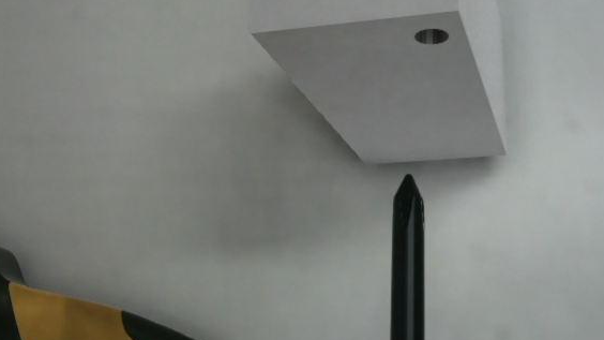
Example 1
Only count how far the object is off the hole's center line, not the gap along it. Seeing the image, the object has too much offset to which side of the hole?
The left
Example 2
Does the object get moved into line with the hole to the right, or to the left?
right
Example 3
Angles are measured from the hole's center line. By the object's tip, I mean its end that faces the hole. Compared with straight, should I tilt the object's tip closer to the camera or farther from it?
Closer to the camera.
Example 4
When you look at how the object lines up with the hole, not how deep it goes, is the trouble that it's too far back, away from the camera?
No
